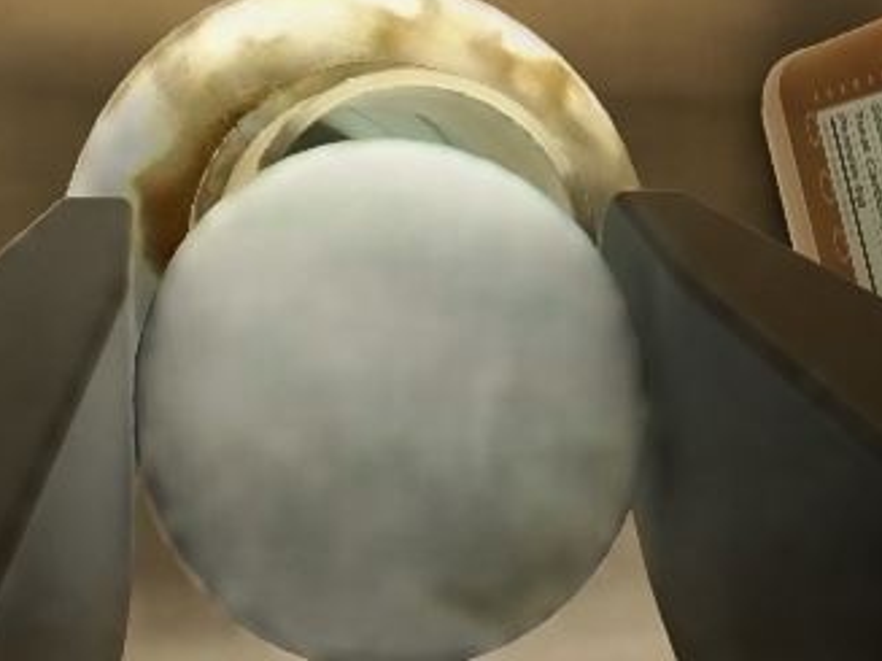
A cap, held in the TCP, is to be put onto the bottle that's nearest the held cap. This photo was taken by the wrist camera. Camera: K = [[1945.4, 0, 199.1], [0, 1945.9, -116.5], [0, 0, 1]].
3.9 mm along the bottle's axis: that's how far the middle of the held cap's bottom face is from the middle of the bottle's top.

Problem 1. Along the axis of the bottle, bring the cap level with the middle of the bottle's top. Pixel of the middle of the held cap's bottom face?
(362, 405)
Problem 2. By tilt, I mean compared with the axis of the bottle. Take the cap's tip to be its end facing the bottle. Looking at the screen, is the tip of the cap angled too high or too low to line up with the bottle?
Too low
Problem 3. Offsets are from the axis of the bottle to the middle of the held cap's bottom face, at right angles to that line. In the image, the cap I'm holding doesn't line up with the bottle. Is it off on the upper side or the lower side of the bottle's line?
lower
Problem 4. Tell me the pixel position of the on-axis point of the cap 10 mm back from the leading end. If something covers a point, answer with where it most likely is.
(389, 394)
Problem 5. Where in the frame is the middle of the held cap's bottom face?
(373, 407)
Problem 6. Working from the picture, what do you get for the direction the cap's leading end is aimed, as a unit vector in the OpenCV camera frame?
[0.00, 0.32, 0.95]
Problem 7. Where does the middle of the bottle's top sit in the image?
(418, 248)
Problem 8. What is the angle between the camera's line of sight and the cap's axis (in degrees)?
6°
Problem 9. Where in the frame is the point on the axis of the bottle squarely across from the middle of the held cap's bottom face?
(431, 245)
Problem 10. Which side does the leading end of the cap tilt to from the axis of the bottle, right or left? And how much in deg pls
right, 4°
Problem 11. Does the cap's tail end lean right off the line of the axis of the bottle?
no
